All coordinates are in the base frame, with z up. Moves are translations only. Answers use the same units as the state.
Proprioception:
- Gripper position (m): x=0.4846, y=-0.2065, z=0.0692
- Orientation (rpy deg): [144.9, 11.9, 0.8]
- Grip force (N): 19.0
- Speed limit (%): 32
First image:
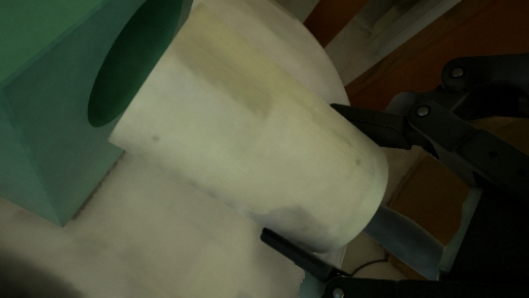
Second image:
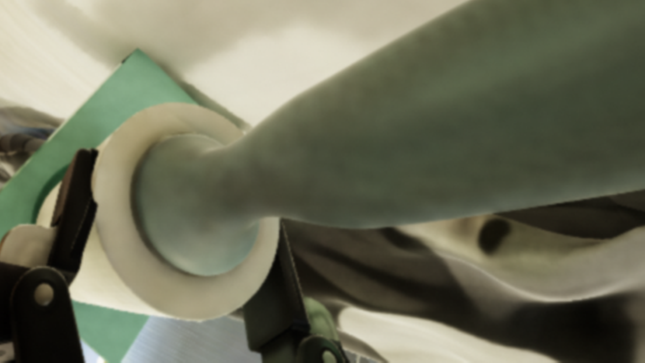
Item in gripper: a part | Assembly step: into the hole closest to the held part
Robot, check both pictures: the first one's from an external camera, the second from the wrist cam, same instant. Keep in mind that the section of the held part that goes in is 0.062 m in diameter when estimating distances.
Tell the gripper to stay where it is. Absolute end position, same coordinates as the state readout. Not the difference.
x=0.4846, y=-0.2065, z=0.0692
